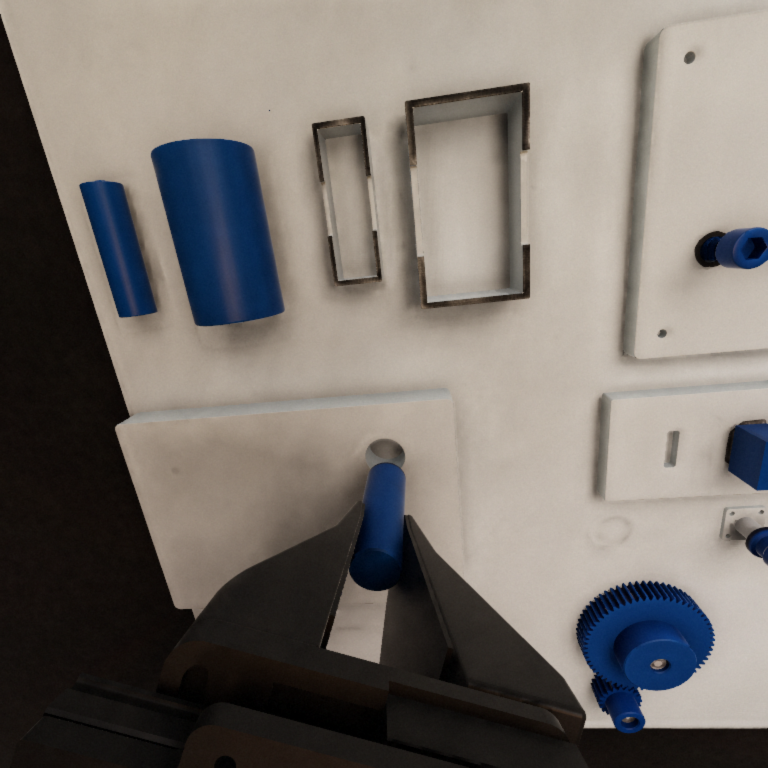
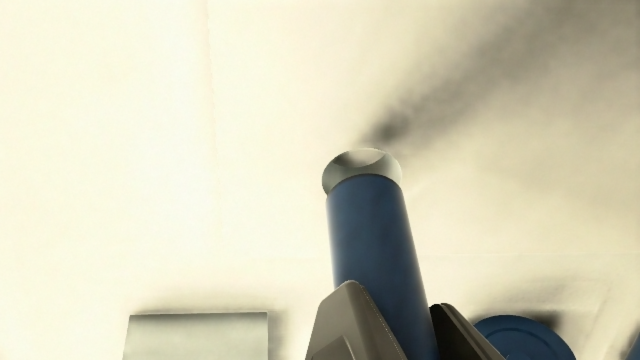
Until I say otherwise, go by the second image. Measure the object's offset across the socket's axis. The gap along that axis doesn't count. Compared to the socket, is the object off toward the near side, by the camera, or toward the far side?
Toward the near side, 4.1 mm.
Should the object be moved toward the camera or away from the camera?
away from the camera
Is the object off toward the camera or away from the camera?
toward the camera
